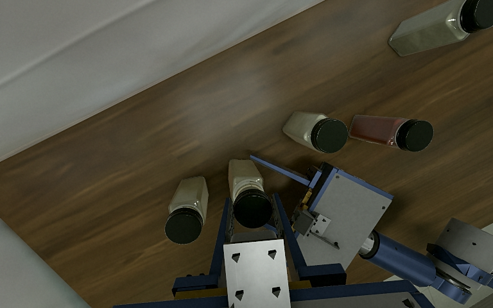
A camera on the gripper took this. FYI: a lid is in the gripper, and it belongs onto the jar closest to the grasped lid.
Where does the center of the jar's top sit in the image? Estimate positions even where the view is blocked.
(250, 198)
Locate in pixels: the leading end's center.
(252, 205)
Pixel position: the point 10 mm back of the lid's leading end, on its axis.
(253, 211)
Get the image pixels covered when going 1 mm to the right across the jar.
0.8
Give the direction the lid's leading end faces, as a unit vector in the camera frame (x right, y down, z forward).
[-0.02, -0.27, 0.96]
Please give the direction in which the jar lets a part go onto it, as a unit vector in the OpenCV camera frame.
[-0.15, -0.25, 0.96]
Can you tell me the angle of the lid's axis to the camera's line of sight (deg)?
31
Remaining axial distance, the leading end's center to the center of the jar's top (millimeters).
17 mm
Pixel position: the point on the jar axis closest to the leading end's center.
(252, 206)
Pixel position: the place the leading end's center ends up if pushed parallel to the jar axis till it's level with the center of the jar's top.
(250, 198)
